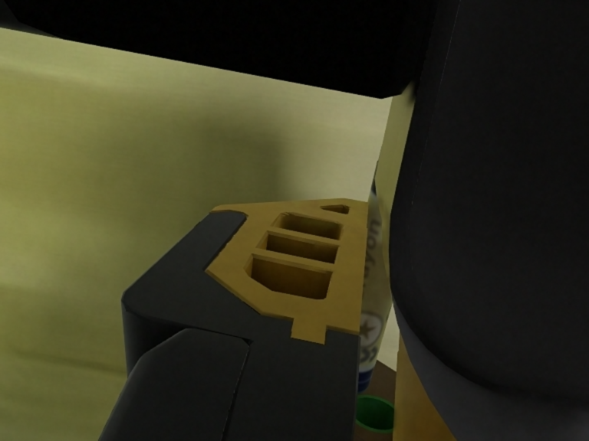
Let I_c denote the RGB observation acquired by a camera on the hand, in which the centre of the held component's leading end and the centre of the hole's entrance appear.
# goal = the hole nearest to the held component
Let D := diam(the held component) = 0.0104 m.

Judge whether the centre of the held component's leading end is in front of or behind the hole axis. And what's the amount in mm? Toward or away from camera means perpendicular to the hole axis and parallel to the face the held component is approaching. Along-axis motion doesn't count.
3 mm behind
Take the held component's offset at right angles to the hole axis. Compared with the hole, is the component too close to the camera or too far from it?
Too far
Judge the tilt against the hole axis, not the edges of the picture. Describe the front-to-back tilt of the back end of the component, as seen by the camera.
Leaning toward the camera
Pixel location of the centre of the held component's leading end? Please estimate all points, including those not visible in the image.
[347, 381]
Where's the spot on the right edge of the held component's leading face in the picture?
[367, 388]
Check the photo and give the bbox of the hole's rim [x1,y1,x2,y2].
[350, 397, 399, 429]
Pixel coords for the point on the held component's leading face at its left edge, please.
[327, 375]
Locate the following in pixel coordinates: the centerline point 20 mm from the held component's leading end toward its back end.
[364, 314]
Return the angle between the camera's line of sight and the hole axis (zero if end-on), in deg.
56.2
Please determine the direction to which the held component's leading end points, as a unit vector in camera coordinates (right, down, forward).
[-0.16, 0.88, 0.44]
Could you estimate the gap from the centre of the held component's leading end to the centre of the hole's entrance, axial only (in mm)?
4
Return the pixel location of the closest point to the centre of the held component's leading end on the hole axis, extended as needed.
[378, 399]
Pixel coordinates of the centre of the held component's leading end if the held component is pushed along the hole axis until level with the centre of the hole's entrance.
[343, 395]
